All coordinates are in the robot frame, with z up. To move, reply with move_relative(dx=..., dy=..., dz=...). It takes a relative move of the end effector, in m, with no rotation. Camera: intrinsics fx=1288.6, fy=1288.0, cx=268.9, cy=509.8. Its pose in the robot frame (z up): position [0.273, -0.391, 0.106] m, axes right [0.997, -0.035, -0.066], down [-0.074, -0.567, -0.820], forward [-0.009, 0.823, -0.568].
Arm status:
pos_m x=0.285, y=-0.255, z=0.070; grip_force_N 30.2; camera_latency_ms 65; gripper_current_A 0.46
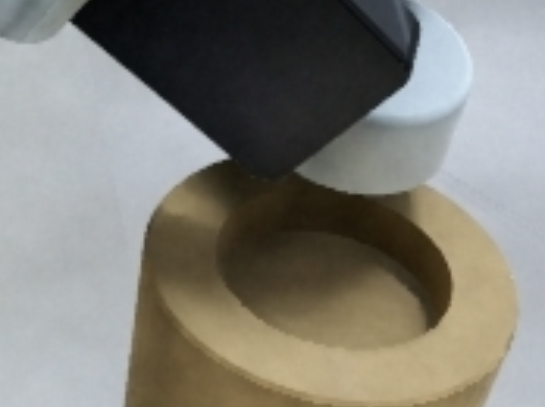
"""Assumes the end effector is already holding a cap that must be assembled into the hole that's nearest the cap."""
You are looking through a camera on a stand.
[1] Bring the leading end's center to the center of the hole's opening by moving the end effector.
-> move_relative(dx=-0.003, dy=-0.011, dz=-0.011)
